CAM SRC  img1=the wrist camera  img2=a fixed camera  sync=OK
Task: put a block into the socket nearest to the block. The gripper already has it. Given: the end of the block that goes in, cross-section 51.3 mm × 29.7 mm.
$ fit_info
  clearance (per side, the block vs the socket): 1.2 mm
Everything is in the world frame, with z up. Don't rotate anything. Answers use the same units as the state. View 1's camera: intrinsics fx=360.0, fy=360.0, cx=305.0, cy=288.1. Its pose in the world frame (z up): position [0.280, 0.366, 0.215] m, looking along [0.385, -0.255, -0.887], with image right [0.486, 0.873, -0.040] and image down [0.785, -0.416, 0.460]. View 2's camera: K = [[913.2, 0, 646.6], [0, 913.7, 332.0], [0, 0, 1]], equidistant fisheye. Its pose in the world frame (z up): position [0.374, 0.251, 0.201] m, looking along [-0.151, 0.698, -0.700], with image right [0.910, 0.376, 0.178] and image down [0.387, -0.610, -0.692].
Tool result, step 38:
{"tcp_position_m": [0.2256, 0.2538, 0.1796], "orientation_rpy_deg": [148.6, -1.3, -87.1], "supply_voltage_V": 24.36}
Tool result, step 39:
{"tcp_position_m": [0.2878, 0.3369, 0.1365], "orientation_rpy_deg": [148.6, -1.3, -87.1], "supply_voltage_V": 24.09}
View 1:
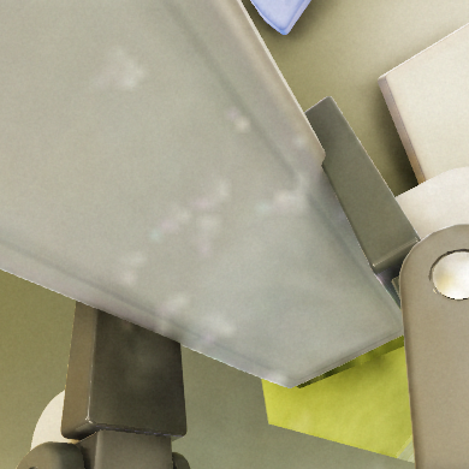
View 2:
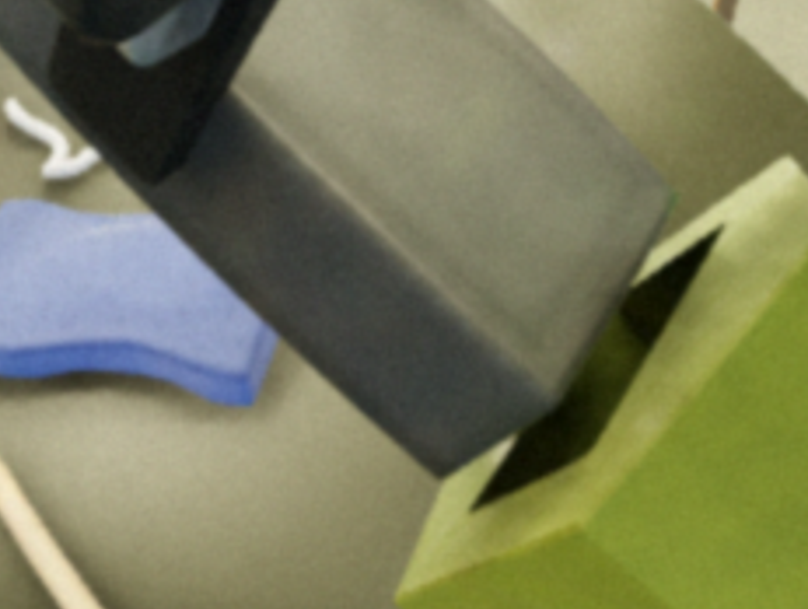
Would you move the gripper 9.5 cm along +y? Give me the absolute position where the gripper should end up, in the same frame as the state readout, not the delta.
[0.2878, 0.4319, 0.1365]
